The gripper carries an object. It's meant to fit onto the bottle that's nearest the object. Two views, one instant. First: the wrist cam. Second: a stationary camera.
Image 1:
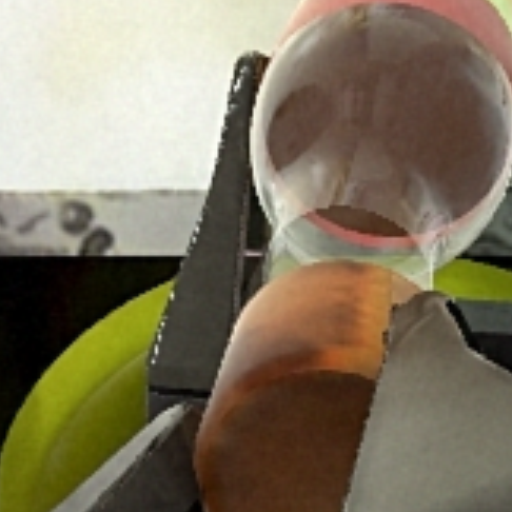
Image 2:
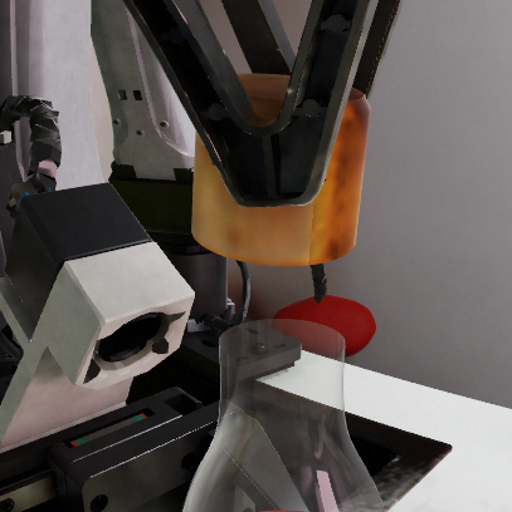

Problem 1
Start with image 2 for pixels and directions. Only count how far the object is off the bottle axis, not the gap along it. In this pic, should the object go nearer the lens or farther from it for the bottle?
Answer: Farther

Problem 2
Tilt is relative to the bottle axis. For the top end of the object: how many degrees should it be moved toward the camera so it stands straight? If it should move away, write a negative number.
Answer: -8°

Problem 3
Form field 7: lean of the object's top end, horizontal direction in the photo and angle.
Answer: Right, 3°

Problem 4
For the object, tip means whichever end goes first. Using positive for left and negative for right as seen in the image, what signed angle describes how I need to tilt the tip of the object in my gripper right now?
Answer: -3°

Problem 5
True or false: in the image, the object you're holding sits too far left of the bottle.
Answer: True

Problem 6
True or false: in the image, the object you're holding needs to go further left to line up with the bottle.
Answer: False

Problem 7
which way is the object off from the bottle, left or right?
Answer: left
